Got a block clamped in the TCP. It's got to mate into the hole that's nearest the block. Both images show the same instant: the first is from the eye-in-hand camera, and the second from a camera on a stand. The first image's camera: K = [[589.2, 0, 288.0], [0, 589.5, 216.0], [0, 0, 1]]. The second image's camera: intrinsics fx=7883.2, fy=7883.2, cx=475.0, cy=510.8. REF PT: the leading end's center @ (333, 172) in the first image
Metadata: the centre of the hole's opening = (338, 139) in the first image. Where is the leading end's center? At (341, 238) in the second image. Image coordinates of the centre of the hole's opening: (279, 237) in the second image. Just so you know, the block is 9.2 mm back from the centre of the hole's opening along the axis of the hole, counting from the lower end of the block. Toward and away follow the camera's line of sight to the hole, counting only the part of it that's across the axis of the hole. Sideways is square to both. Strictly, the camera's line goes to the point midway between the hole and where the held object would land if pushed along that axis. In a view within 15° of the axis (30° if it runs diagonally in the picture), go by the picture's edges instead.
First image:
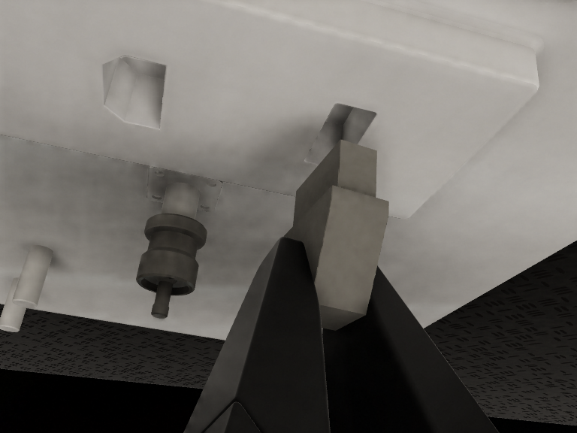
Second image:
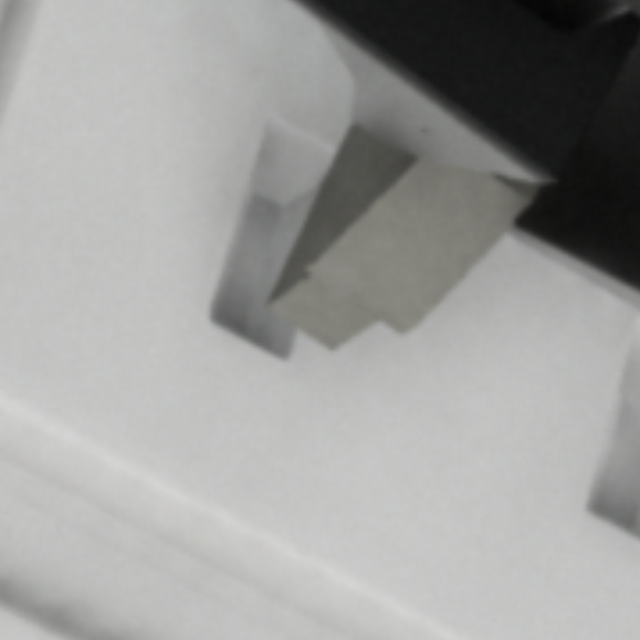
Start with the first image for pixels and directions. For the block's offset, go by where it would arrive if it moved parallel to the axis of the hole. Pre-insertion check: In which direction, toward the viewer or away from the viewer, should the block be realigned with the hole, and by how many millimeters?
Away from the viewer, 3.4 mm
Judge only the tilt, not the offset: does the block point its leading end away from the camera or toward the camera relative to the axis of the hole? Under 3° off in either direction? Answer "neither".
neither
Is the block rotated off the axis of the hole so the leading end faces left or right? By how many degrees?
0°
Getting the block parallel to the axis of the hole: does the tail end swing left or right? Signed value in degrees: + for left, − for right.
0
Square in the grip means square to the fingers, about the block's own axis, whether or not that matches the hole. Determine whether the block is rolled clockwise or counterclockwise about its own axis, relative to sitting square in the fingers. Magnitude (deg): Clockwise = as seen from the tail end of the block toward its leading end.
Counterclockwise, 1°
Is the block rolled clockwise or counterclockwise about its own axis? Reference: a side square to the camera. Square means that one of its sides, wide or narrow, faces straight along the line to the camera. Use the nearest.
Clockwise
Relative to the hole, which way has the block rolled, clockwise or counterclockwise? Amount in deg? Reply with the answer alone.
Clockwise, 7°
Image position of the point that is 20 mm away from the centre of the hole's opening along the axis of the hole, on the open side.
(331, 238)
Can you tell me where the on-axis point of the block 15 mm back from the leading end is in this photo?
(328, 252)
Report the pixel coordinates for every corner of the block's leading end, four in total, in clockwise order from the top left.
(340, 139), (377, 150), (328, 200), (296, 191)
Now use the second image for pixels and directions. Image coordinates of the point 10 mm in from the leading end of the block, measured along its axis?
(404, 194)
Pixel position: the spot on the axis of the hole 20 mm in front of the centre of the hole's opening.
(407, 148)
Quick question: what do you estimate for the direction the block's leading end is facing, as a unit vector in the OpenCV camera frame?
[-0.51, 0.31, 0.81]
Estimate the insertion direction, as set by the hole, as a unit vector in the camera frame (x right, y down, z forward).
[-0.51, 0.32, 0.80]
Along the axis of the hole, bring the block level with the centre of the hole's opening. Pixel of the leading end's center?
(283, 278)
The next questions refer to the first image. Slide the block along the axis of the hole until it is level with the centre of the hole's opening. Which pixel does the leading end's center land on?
(337, 128)
